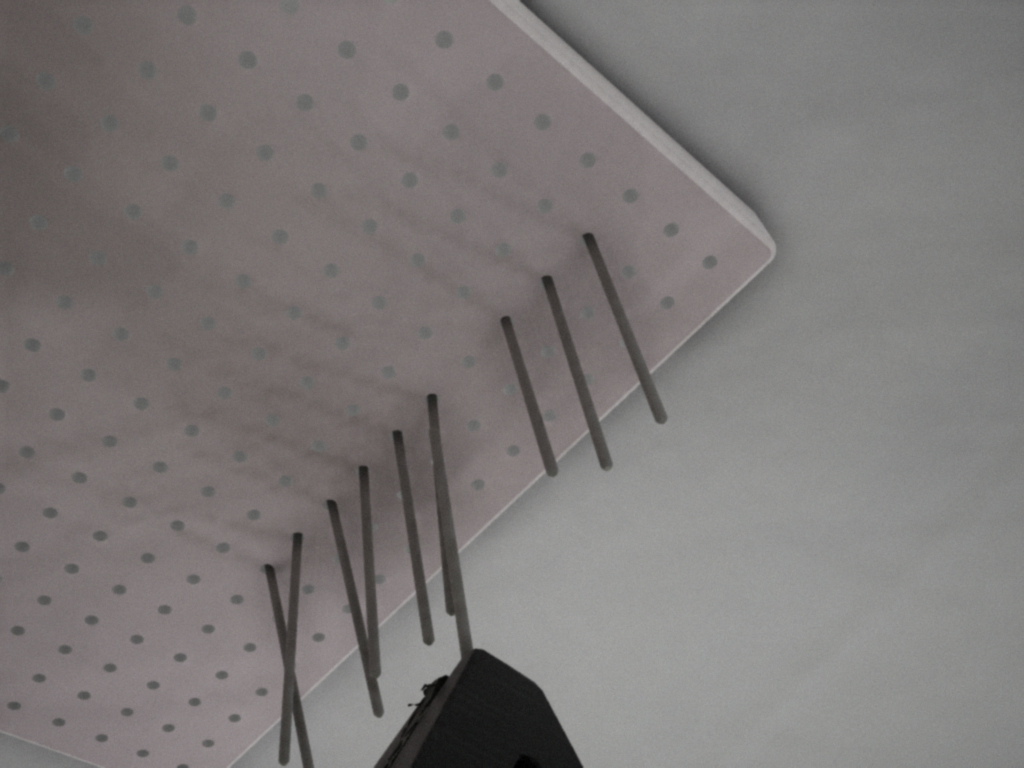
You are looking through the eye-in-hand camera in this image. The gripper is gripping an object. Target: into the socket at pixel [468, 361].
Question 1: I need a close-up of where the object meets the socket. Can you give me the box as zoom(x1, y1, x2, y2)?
zoom(310, 310, 590, 590)
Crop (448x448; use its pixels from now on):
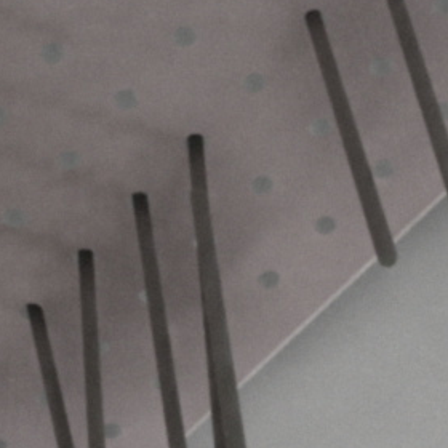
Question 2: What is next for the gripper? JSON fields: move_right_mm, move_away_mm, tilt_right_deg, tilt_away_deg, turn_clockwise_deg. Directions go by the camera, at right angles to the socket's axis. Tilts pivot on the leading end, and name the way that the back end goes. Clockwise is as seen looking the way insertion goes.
{"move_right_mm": 7.5, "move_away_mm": 1.8, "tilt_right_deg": 0, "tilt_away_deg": -4, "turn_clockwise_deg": 0}
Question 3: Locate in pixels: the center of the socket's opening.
(253, 83)
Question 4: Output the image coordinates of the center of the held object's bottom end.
(197, 189)
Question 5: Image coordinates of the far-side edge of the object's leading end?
(198, 195)
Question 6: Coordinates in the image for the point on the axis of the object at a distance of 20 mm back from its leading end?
(220, 340)
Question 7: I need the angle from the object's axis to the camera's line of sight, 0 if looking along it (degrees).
43
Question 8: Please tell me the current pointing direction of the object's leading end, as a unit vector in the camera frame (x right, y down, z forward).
[-0.15, -0.65, 0.75]
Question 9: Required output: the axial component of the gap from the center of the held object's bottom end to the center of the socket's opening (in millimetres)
18.5
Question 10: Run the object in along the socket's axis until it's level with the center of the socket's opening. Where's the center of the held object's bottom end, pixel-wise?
(182, 80)
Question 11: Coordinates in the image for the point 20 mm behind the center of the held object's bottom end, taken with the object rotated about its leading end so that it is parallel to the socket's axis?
(217, 329)
